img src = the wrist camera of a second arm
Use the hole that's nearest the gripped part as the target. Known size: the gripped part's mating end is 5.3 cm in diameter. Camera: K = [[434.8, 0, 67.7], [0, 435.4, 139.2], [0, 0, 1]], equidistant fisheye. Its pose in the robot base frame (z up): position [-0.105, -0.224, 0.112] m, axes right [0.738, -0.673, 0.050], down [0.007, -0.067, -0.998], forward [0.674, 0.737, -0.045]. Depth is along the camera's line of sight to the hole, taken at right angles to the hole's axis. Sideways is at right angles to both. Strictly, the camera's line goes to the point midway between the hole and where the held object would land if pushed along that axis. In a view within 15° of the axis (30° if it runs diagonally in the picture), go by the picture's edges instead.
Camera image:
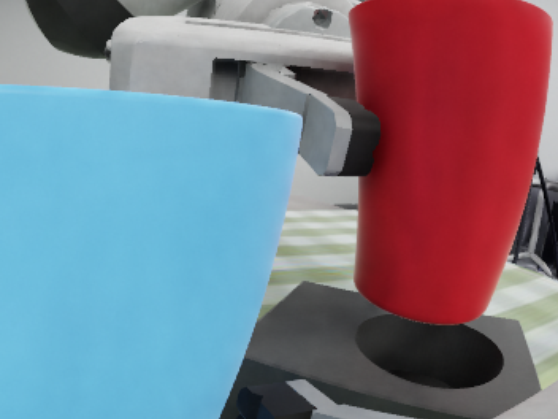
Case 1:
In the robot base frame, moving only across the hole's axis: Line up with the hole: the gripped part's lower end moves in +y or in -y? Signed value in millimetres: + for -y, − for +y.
8.5
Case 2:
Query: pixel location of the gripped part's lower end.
(420, 293)
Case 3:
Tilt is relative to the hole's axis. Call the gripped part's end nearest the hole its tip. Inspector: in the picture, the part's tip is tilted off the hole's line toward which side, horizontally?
Left
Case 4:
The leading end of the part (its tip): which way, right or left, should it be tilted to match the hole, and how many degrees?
Right, 2°
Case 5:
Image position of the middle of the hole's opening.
(430, 345)
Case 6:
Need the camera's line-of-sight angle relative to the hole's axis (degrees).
67°
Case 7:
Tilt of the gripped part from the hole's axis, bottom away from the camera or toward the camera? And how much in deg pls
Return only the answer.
Away, 2°
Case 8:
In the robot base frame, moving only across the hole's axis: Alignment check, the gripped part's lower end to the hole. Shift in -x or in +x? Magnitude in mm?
+x, 0.8 mm
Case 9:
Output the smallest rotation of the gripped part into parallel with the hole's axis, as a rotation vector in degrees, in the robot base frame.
[-2, 2, 0]
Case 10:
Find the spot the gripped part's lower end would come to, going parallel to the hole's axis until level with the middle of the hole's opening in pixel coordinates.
(407, 341)
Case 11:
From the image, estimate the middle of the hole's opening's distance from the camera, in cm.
15.8 cm
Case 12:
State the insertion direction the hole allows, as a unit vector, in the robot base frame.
[0.00, 0.00, -1.00]
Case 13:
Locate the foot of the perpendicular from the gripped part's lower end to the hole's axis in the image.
(444, 296)
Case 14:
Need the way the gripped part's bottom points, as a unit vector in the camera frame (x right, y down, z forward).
[-0.04, 0.99, 0.10]
